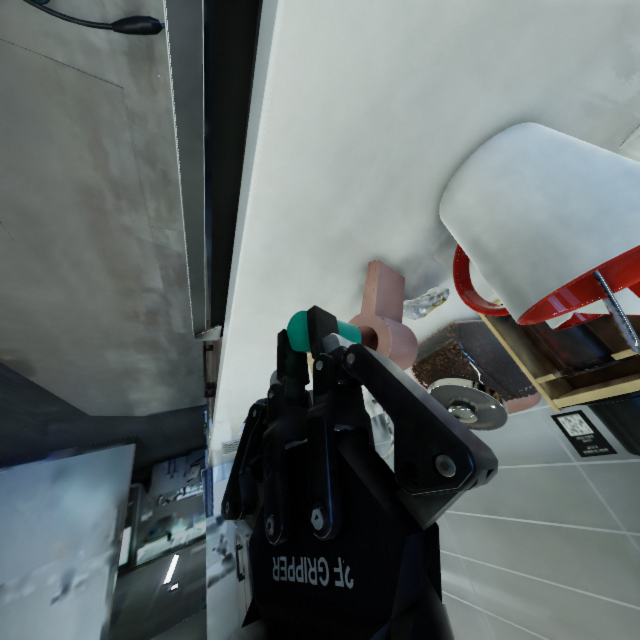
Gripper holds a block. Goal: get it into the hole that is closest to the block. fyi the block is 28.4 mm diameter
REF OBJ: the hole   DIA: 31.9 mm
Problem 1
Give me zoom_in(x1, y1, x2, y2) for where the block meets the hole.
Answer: zoom_in(250, 280, 380, 410)
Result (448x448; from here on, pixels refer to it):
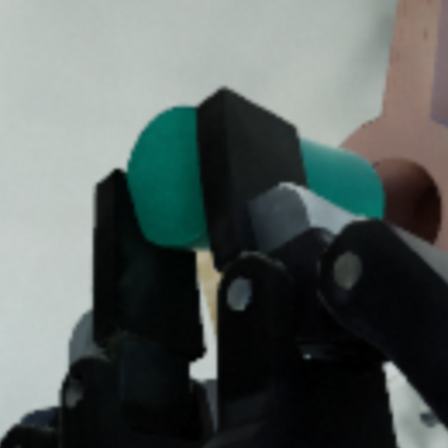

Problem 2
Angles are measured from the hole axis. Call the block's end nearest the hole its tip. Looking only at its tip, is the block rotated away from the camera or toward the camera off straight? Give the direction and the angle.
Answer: Away from the camera, 7°

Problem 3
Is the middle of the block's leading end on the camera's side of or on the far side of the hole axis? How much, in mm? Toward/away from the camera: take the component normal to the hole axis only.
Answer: 0 mm

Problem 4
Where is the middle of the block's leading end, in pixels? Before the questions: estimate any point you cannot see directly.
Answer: [336, 204]

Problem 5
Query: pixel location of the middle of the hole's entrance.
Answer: [391, 213]

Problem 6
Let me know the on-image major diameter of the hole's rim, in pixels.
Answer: 114

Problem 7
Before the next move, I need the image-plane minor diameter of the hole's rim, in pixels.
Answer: 95

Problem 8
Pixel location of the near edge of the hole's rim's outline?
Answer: [441, 222]

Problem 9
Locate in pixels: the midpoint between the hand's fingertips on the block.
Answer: [189, 155]

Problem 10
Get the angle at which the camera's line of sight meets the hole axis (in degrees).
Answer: 35

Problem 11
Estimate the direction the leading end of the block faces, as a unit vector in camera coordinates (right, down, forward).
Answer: [0.62, 0.16, 0.76]

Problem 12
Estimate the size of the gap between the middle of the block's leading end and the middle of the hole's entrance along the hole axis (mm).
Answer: 25

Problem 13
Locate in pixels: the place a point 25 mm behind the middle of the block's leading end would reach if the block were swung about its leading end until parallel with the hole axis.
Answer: [270, 192]

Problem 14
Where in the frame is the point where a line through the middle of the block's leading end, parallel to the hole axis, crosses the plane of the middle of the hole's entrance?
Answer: [392, 214]
